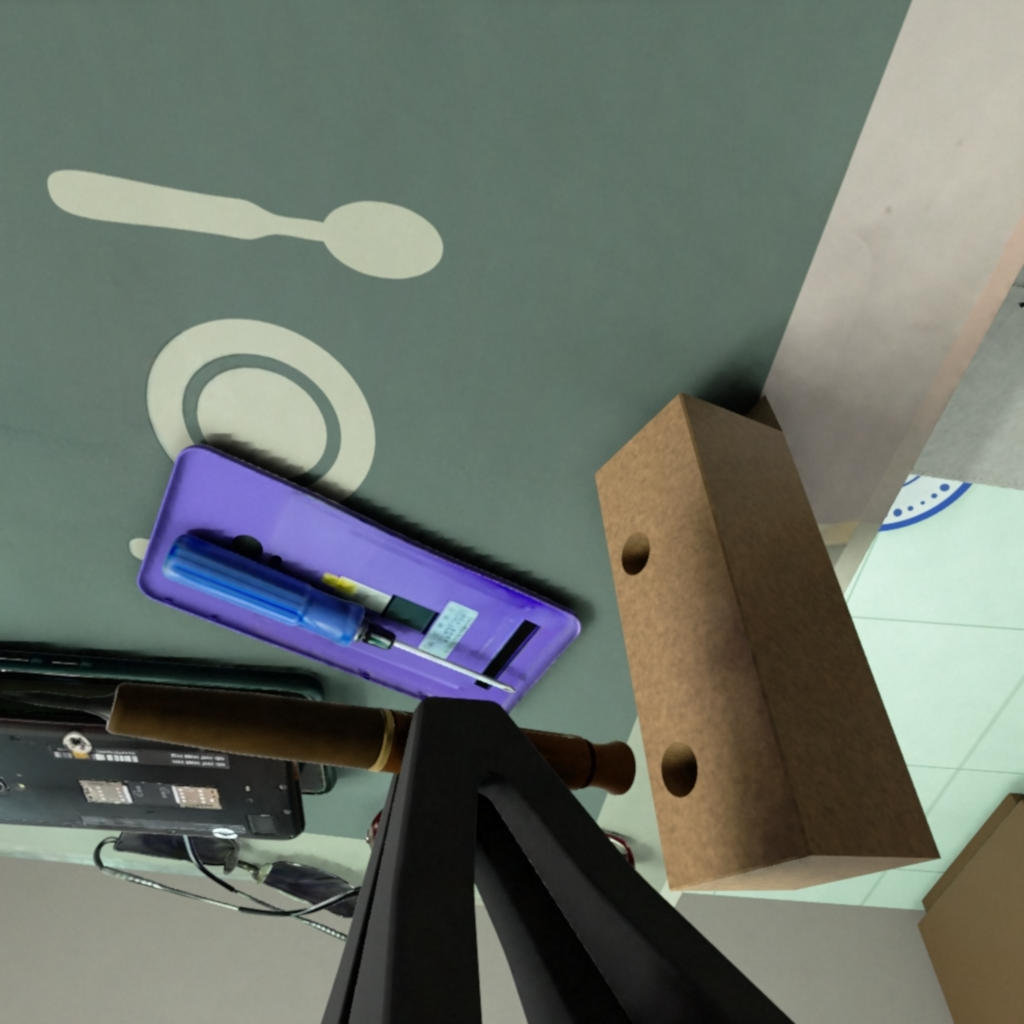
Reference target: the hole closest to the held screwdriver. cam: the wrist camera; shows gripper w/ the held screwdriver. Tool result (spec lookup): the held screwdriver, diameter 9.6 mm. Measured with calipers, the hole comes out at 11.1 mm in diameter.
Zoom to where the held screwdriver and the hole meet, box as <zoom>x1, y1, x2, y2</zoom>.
<zoom>540, 590, 930, 980</zoom>
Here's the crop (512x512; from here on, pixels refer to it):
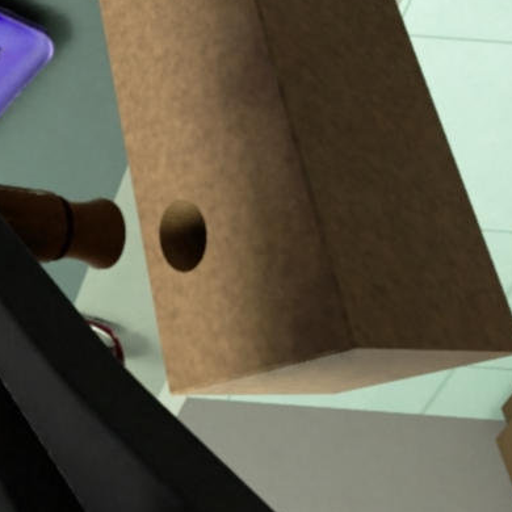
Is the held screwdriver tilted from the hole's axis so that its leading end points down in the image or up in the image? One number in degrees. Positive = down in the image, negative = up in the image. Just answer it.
1
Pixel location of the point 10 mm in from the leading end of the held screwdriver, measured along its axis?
(48, 227)
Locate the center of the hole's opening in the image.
(182, 235)
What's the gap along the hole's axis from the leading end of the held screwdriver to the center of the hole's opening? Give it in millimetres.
22.5 mm
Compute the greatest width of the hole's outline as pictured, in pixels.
74
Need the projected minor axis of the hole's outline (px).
48
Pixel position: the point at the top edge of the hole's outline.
(182, 198)
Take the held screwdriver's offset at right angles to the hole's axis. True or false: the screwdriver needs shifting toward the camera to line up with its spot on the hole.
False
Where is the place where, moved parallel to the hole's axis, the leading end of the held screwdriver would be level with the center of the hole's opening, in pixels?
(225, 244)
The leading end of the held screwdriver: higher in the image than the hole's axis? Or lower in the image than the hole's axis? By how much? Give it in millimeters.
0.8 mm lower
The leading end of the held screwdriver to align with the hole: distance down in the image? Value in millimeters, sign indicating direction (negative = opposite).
-0.8
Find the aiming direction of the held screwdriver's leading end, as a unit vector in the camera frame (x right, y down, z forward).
[0.86, 0.25, 0.45]
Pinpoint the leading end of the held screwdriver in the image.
(106, 234)
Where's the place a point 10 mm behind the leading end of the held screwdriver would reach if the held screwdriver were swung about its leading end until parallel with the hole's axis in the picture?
(48, 229)
